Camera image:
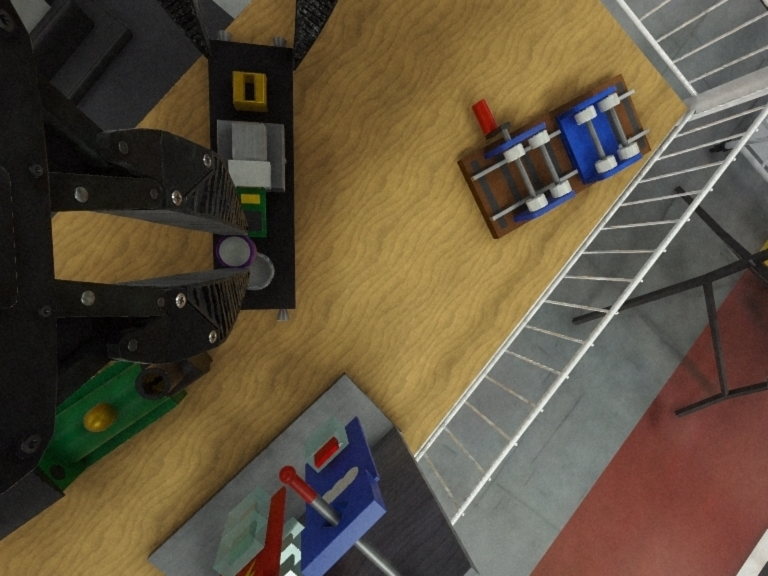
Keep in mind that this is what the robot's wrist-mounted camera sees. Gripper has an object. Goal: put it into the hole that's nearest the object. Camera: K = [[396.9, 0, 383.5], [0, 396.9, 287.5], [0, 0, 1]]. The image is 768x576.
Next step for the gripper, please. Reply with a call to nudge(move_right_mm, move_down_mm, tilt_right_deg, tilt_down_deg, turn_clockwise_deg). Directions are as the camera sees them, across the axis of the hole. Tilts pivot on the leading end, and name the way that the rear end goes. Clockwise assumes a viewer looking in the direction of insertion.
nudge(3.6, 11.1, 2, 0, 0)

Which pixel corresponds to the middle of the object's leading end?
(238, 251)

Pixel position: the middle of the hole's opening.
(253, 271)

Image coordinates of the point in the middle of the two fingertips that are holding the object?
(239, 251)

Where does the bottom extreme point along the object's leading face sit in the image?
(239, 269)

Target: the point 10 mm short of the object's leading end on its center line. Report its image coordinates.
(234, 251)

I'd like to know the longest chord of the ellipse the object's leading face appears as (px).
36

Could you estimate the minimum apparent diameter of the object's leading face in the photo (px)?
34

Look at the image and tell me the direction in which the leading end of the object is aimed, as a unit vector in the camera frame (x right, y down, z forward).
[-0.16, -0.08, 0.98]

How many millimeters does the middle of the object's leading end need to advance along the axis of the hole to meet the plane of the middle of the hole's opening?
Unclear when looking along the axis: roughly 13 to 39 mm. A look from the side would settle it.

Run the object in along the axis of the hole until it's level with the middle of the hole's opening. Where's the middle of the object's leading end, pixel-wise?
(247, 252)
